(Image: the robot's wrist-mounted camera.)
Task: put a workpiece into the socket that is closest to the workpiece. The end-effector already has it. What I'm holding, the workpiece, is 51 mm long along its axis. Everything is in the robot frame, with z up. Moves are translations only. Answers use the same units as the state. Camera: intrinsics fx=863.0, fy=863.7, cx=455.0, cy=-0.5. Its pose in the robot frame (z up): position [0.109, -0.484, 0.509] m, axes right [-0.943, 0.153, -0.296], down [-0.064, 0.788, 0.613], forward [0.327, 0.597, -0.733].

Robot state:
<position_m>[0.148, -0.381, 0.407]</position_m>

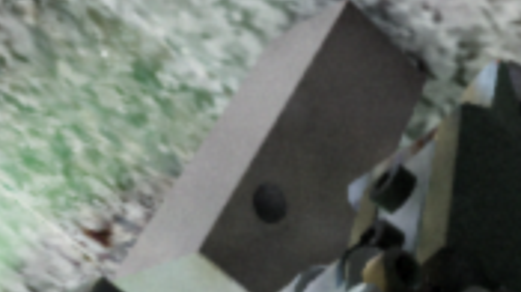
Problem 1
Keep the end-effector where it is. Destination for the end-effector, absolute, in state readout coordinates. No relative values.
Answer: [0.148, -0.381, 0.407]
